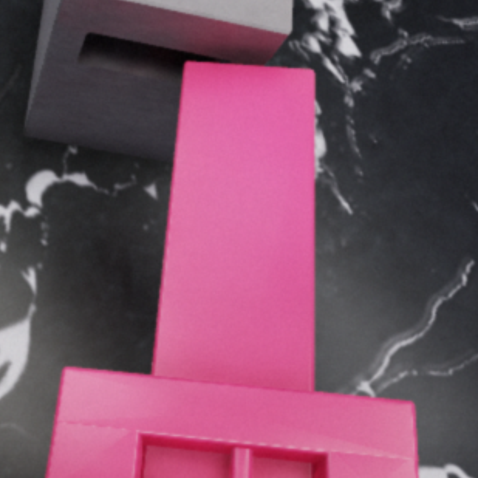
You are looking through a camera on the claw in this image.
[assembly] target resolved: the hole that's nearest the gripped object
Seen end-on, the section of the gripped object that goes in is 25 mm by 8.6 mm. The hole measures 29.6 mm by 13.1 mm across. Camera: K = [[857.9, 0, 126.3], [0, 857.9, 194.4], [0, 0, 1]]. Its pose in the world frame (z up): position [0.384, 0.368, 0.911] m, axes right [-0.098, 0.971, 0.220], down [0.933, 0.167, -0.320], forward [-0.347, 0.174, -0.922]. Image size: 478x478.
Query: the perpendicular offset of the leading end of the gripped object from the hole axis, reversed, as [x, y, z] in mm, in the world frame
[0.0, -17.5, -8.2]
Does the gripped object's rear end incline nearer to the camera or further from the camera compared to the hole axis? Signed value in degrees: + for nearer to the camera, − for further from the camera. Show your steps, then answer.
If it were straight, the gripped object would be seen about 61° from end-on
It's seen about 50° from end-on
Its rear end leans 61 - 50 = 11° nearer to the camera, so its leading end points further from the camera
Answer: +11
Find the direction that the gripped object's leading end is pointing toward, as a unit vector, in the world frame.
[-0.98, 0.06, -0.19]
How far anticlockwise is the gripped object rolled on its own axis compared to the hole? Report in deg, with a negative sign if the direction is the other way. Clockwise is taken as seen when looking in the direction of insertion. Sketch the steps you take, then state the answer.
Across its leading end, its midline runs from (183, 73) to (312, 82)
Matched to the hole, that would run from (186, 62) to (307, 93)
So it's rolled about 16° anticlockwise
Answer: +16
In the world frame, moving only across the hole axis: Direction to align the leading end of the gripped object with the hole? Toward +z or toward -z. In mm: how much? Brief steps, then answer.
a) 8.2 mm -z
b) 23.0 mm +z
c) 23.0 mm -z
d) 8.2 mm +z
Move to the right ≈ -19.0 mm, along [0.00, 0.97, 0.26]
Move further from the camera ≈ 3.4 mm, along [0.00, 0.26, -0.97]
z: -19.0 × 0.26 + 3.4 × -0.97 = -8.2 mm
Answer: a
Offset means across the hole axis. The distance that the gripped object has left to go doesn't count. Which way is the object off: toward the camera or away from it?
Toward the camera, 3.4 mm.
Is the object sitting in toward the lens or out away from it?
in
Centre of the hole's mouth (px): (152, 62)
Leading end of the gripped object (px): (247, 77)
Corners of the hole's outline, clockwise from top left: (87, 31), (232, 61), (212, 89), (76, 63)
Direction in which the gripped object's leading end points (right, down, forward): [0.12, -0.84, 0.52]
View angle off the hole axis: 61 degrees
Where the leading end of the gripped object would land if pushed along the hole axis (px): (248, 60)
